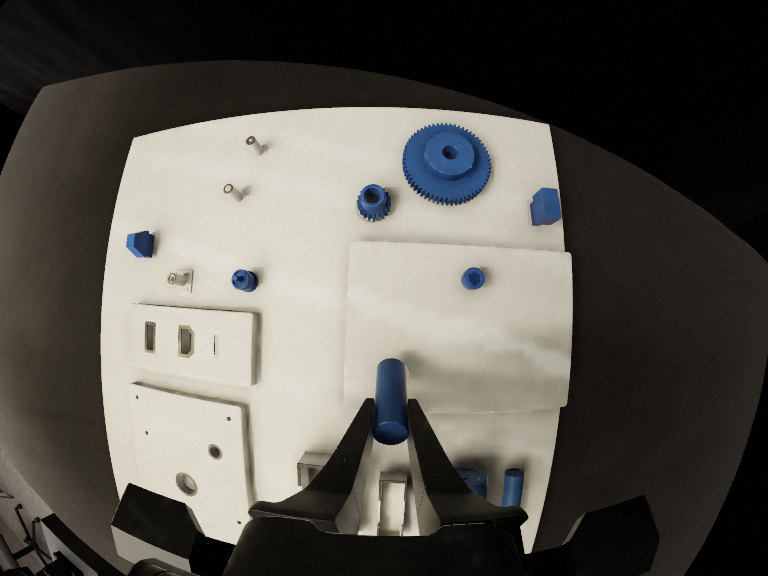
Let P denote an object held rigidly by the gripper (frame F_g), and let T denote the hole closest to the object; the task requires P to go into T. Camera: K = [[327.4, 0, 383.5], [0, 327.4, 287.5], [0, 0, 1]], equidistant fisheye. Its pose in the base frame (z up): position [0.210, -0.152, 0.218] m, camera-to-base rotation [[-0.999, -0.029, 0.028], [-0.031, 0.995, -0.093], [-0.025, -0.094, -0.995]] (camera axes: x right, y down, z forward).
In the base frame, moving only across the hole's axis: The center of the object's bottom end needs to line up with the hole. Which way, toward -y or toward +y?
+y
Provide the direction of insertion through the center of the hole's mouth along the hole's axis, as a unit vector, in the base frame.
[0.00, 0.00, -1.00]
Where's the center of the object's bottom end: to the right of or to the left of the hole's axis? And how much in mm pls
left, 2.2 mm
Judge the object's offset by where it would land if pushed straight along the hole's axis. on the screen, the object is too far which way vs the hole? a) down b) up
b
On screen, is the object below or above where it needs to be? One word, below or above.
above
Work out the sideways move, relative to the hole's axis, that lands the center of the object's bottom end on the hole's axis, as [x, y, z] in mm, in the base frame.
[-2.4, 5.2, 0.0]
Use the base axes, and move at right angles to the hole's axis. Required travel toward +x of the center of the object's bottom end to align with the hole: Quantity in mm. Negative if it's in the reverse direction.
-2.4
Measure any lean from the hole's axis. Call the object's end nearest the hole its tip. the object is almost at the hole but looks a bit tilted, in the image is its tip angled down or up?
its tip is angled up.
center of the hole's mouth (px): (394, 373)
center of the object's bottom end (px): (391, 369)
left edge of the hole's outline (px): (380, 373)
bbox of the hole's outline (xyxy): [381, 360, 408, 387]
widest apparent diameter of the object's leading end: 29 px
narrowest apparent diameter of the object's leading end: 23 px
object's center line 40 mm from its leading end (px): (390, 420)
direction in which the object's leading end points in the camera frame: [0.02, -0.38, 0.93]
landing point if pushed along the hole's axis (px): (391, 365)
